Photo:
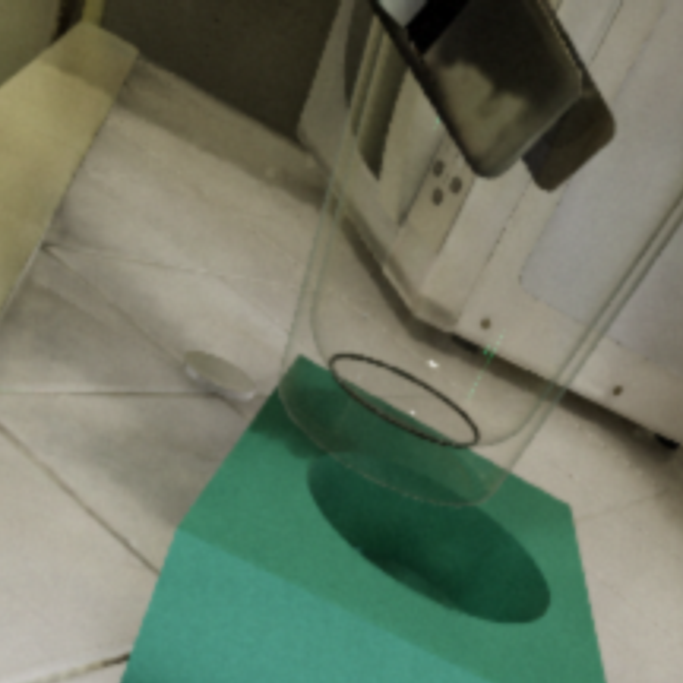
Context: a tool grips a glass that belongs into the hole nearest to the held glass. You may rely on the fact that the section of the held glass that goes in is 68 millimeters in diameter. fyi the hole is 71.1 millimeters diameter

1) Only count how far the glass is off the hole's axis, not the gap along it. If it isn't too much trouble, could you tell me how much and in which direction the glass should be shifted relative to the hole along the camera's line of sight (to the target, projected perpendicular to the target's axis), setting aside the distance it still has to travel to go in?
17 mm toward the camera
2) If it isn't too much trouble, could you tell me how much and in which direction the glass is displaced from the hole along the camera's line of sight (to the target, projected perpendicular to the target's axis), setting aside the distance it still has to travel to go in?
17 mm away from the camera
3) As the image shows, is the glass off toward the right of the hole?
No
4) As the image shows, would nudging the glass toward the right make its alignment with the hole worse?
No
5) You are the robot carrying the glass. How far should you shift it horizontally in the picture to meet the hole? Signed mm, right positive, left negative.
+22 mm
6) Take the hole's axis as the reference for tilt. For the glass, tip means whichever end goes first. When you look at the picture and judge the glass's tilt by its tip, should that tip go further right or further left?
The tip should go further left.
